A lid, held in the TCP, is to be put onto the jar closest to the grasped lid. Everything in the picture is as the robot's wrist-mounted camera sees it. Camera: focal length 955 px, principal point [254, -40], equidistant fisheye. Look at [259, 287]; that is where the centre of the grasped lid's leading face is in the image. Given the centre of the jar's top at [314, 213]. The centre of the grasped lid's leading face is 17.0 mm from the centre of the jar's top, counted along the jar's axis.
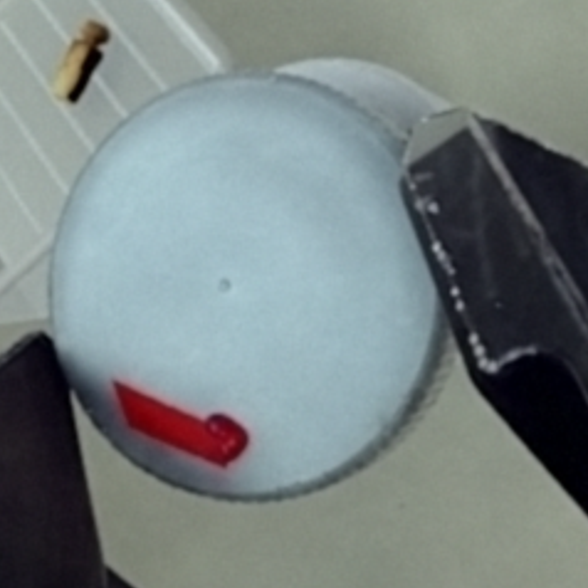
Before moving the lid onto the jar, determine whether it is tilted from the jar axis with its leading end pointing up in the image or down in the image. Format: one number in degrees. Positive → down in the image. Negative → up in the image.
-3
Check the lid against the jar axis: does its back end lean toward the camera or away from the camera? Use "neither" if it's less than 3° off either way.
away
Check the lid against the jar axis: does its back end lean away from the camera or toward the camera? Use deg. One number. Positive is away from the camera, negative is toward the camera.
4
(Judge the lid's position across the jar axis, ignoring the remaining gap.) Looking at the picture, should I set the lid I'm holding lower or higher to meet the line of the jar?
higher
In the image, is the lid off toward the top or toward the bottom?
Bottom
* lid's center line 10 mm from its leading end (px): [222, 285]
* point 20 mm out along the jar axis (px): [270, 192]
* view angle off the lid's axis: 24°
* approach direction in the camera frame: [0.32, 0.37, 0.87]
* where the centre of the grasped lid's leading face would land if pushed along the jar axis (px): [298, 293]
